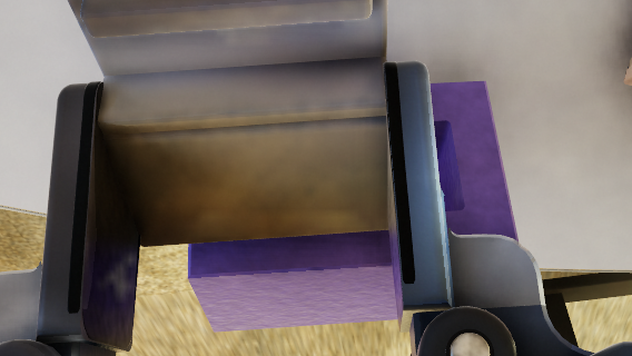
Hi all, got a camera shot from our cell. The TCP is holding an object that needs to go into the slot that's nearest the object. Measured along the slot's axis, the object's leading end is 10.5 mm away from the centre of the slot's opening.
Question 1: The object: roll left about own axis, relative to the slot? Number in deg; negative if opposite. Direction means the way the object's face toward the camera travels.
1
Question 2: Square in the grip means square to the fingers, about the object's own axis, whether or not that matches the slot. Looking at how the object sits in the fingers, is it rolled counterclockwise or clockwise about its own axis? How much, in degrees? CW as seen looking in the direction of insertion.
Counterclockwise, 1°
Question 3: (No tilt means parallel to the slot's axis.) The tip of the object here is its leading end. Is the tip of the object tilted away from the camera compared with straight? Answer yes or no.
no
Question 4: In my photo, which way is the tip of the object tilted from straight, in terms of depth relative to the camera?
Toward the camera
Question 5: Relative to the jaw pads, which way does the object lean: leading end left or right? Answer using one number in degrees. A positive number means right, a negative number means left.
0
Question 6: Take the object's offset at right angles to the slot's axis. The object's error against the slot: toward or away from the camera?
Toward
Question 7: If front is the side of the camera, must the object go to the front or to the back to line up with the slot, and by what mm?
To the back, 9.8 mm.
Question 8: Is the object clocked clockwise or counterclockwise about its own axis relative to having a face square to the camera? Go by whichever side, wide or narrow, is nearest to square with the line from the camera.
Clockwise
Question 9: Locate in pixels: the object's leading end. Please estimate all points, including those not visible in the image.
(266, 192)
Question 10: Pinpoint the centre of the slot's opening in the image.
(348, 169)
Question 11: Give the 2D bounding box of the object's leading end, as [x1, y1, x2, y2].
[140, 139, 393, 250]
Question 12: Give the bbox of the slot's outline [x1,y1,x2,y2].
[235, 120, 465, 223]
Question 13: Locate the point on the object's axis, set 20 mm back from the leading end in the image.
(250, 123)
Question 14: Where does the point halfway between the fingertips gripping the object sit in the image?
(251, 91)
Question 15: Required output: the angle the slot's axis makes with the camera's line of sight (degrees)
28°
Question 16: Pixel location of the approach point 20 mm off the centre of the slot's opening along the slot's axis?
(352, 115)
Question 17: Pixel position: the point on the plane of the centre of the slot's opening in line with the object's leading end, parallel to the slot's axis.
(270, 216)
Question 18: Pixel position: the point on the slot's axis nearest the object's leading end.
(350, 143)
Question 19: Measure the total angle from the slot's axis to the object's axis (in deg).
7°
